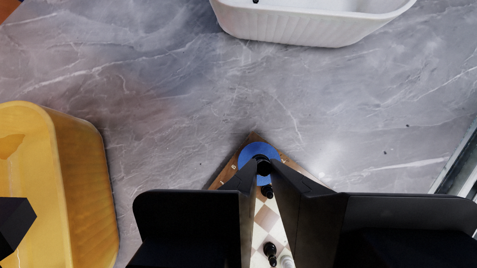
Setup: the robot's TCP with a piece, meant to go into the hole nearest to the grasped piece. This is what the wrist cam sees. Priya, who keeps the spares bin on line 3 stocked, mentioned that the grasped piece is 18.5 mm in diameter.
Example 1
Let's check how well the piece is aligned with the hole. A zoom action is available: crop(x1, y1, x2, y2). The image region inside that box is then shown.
crop(210, 110, 310, 210)
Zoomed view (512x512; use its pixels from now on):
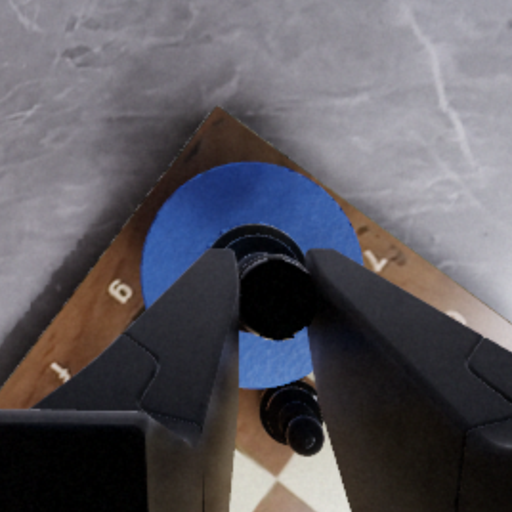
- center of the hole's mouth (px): [251, 273]
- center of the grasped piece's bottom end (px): [254, 276]
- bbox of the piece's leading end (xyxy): [200, 223, 308, 331]
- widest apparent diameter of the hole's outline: 106 px
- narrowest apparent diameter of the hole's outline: 102 px
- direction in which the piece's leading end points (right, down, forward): [0.04, 0.11, 0.99]
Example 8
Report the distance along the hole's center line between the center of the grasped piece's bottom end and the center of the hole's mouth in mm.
Unclear when looking along the axis: probably 17 to 34 mm. A look from the side would help.
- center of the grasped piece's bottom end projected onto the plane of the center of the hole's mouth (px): [240, 264]
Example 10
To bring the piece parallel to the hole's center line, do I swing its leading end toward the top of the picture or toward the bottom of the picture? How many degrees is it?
0 deg
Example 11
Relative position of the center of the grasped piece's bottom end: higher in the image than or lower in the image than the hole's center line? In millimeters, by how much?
higher, 1.9 mm
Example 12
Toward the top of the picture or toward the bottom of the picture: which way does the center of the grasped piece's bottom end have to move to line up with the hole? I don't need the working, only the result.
down
